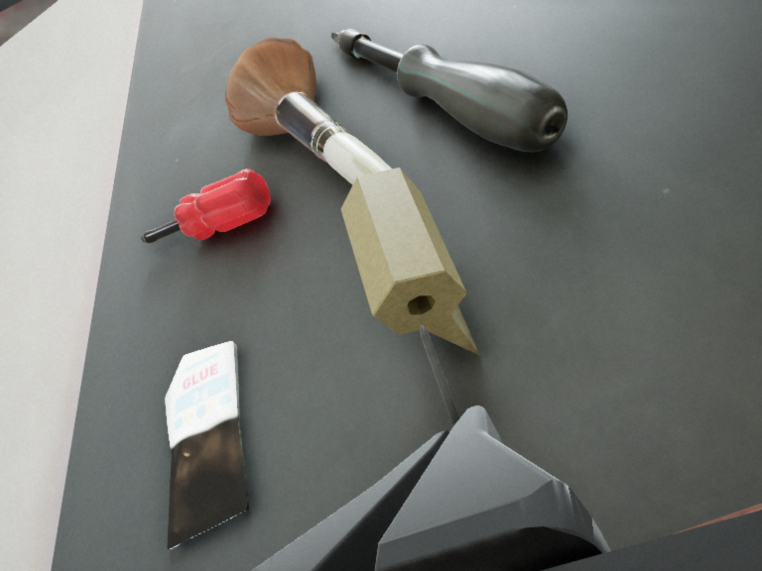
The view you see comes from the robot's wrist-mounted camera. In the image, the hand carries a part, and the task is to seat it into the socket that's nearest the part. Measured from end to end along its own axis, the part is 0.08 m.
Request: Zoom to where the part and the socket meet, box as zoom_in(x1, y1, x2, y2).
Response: zoom_in(320, 230, 510, 420)
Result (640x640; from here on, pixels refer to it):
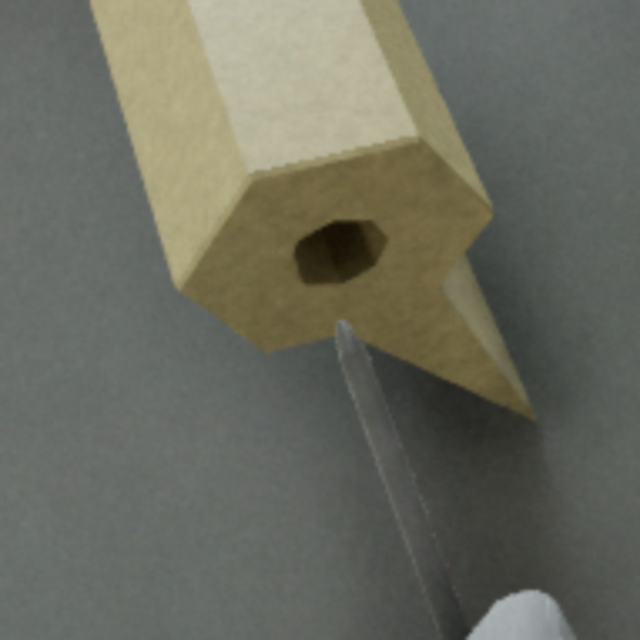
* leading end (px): (340, 321)
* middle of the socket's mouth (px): (337, 253)
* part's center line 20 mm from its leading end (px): (433, 574)
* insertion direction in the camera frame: [-0.24, -0.73, 0.64]
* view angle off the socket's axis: 54 degrees

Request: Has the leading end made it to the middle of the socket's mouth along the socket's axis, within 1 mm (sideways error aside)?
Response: no
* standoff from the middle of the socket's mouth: 9.6 mm
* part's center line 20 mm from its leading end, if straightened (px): (425, 551)
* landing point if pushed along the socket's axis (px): (305, 225)
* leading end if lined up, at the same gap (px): (373, 348)

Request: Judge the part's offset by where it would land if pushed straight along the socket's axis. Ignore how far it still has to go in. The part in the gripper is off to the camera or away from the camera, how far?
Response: To the camera, 4.9 mm.

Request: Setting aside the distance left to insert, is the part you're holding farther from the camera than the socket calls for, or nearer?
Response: Nearer

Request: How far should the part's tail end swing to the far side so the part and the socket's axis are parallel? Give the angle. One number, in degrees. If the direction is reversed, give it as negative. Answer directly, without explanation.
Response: -14

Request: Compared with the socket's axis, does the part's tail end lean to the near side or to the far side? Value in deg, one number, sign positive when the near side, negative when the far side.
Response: -14

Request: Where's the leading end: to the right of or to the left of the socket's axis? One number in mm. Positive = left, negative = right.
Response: +1.6
